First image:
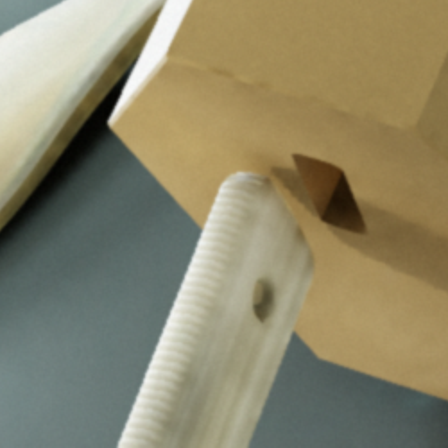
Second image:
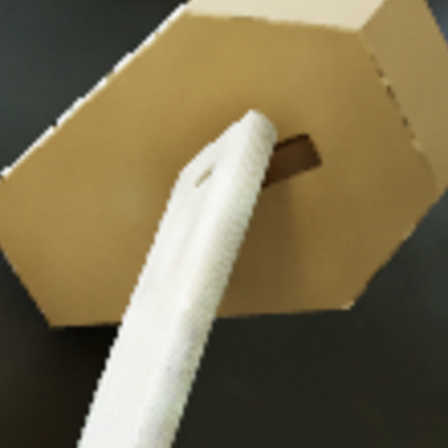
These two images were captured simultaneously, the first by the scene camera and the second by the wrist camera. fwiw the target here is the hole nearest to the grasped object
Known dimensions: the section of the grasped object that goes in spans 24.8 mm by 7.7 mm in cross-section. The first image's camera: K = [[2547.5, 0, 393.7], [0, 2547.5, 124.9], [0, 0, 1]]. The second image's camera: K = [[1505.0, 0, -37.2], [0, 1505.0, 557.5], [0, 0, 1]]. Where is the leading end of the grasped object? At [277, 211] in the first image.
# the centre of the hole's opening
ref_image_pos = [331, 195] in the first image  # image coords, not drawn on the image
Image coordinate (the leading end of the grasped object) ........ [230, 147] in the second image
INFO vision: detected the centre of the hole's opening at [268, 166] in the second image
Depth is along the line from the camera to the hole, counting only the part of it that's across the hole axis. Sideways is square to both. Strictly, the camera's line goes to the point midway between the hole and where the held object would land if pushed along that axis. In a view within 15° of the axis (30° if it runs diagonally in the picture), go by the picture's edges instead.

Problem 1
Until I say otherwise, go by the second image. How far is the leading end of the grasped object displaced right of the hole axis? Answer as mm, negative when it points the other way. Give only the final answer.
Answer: -9.2
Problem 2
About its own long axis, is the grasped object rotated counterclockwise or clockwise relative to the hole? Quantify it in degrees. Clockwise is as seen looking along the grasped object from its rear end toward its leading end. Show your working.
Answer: Across its leading end, its midline runs from [219, 136] to [241, 158]
Matched to the hole, that would run from [222, 134] to [238, 160]
So it's rolled about 13° counterclockwise
Final answer: counterclockwise, 13 degrees
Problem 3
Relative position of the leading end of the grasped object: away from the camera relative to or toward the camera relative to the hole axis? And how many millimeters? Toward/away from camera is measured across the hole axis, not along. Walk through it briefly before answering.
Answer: The second image: leading end at [230, 147], hole at [268, 166]
The first image: leading end at [277, 211], hole at [331, 195]
Let g be the gap along the axis, d the offset away from the second image's camera, and s the offset to the right in the second image
s ≈ -9.2 mm
In the second image it looks 2.0 mm out along the axis: 0.6 g + 0.8 d + 0.02 s = 2.0
In the first image it looks 5.6 mm out along the axis: 0.94 g + 0.24 d - 0.23 s = 5.6
Solving: g = 3.7 mm, d = -0.1 mm
Final answer: toward, 0.1 mm
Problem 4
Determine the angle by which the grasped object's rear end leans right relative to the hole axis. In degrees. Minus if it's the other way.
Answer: 10
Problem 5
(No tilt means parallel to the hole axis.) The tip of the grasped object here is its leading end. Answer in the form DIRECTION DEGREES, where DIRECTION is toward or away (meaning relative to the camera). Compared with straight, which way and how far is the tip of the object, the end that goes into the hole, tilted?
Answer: away 8
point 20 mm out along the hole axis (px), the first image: [280, 310]
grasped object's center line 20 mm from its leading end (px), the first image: [232, 316]
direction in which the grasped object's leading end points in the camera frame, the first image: [0.31, -0.77, 0.56]
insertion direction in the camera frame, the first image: [0.37, -0.85, 0.37]
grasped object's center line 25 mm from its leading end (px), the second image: [206, 205]
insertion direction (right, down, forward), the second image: [0.51, -0.64, 0.58]
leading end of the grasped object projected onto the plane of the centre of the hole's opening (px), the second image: [237, 139]
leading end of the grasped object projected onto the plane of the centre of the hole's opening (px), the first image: [286, 190]
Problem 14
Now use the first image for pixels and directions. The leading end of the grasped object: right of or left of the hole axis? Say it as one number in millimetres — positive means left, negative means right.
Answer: 6.6
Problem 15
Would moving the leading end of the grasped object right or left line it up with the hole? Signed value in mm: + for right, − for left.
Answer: 6.6
